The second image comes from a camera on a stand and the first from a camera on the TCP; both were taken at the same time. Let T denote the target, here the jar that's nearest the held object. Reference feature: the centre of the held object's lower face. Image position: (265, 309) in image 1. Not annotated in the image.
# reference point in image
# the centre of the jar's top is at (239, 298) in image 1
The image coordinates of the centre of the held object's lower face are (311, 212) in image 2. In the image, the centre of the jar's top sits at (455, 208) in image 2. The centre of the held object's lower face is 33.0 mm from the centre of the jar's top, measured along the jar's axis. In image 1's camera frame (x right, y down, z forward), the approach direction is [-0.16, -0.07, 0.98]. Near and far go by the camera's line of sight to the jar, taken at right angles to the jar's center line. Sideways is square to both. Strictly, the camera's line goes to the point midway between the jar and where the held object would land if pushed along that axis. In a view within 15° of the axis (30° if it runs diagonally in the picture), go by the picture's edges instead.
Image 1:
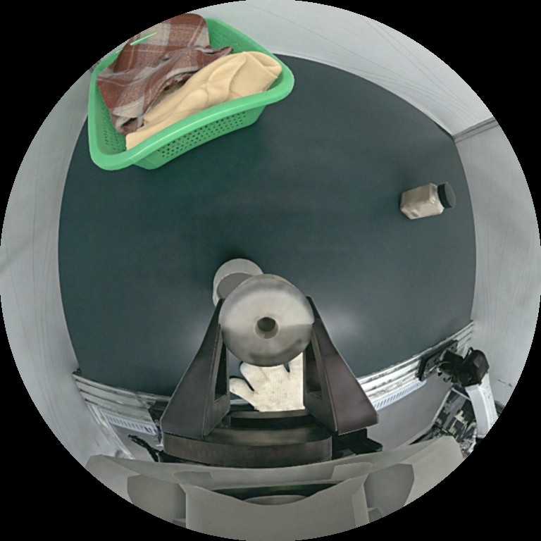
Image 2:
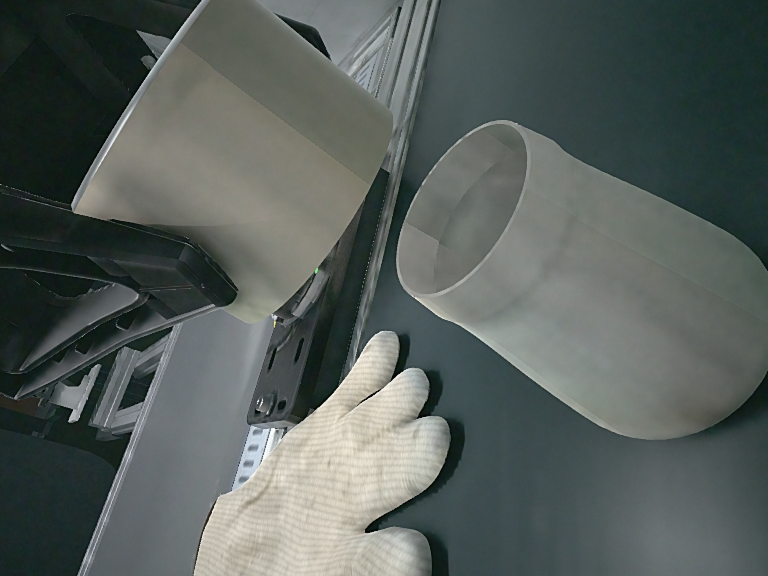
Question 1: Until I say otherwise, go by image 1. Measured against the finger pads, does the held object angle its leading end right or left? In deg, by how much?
1° right
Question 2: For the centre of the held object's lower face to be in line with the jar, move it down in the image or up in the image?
Up
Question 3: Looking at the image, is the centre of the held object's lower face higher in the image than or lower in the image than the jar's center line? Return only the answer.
Lower
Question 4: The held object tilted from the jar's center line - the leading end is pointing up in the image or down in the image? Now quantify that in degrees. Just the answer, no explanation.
1° down
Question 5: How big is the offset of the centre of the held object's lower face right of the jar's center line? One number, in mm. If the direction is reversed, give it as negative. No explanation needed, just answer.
18.3
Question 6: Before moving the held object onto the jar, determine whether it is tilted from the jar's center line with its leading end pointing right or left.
Right
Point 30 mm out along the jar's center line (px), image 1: (239, 307)
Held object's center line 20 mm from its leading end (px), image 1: (266, 318)
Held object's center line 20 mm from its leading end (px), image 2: (222, 152)
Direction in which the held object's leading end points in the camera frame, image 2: [0.76, 0.50, 0.40]
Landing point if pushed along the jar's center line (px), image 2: (438, 278)
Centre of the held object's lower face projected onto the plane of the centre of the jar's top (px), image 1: (260, 299)
